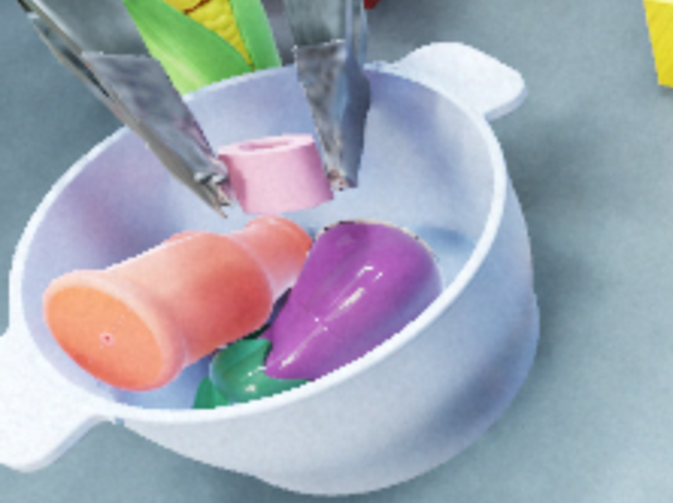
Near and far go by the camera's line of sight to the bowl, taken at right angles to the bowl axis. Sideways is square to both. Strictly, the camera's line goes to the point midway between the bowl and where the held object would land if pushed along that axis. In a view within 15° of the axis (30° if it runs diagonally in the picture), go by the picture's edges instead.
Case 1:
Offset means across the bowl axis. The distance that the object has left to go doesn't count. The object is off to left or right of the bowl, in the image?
Right

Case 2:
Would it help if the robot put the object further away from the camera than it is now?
Yes

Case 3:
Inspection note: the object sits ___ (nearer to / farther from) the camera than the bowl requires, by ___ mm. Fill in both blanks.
Nearer to, 7.4 mm

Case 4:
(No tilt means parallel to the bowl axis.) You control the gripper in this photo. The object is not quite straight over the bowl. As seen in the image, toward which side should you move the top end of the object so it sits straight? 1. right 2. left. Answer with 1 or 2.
2

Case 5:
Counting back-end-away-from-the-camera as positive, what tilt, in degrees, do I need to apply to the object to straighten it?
-23 degrees

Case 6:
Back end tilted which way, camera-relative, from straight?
Away from the camera.
